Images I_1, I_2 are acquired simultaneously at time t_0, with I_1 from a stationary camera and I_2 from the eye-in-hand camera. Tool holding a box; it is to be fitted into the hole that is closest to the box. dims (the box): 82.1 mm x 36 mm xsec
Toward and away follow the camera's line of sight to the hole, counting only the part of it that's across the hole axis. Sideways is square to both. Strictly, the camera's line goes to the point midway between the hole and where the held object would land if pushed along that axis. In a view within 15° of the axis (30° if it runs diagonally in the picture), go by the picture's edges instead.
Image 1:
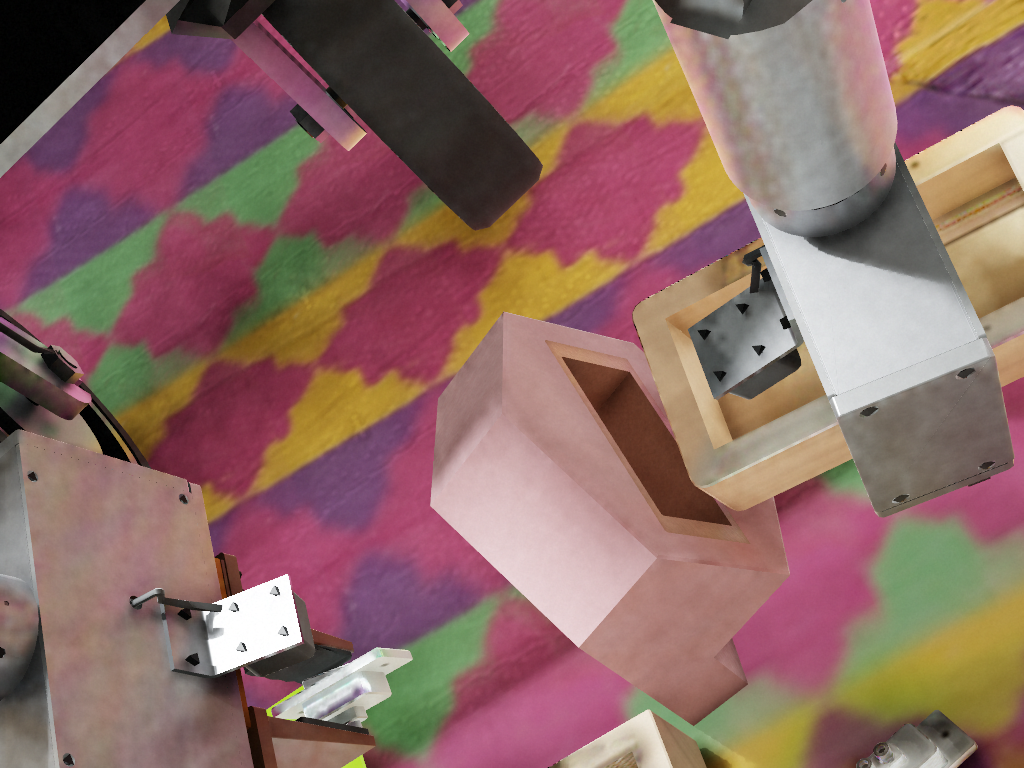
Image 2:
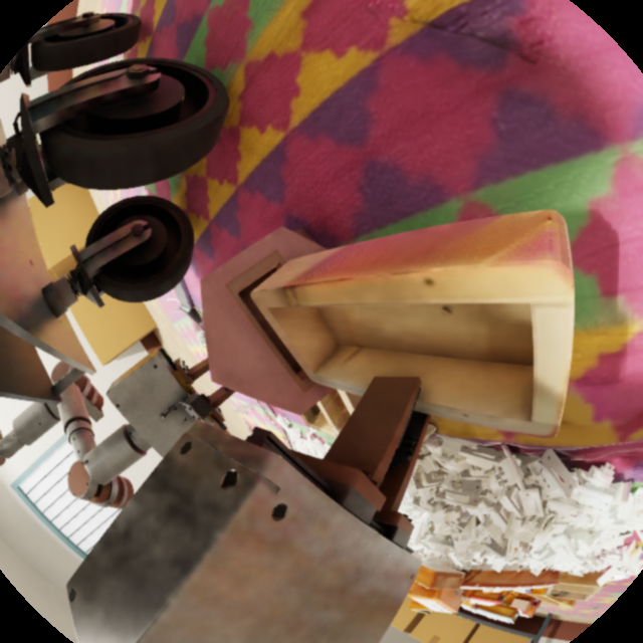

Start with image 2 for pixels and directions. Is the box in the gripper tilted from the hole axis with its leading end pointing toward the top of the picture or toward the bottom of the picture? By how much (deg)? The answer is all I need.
up, 0.3°
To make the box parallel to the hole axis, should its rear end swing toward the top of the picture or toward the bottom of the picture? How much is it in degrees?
up, 0.3°
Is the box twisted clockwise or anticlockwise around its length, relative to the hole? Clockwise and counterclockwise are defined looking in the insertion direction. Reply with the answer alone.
anticlockwise
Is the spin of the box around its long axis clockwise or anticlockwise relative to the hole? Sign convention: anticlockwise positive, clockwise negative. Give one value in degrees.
3.2
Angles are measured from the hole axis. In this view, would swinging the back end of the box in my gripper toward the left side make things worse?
No
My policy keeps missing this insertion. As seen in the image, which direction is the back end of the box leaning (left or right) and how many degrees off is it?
Right, 23.5 degrees
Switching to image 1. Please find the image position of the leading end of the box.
(679, 411)
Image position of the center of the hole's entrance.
(645, 439)
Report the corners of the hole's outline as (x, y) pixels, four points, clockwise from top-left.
(560, 356), (629, 371), (732, 525), (662, 515)
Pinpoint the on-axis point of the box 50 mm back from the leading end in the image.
(794, 352)
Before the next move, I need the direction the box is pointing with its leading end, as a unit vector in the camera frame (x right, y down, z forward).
[-0.84, 0.44, 0.32]
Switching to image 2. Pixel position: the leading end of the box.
(298, 324)
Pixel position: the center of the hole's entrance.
(290, 322)
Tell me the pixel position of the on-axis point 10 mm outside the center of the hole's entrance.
(292, 322)
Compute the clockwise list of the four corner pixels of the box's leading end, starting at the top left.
(249, 295), (286, 264), (338, 347), (310, 380)
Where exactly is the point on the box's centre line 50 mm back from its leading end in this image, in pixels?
(349, 327)
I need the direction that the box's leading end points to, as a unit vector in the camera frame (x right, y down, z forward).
[-0.63, -0.03, 0.77]
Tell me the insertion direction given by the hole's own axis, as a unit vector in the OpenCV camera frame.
[-0.27, -0.03, 0.96]
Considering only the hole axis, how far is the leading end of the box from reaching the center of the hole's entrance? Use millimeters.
18 mm
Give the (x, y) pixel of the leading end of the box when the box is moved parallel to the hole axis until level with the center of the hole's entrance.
(294, 323)
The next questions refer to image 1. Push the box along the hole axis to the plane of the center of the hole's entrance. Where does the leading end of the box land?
(651, 444)
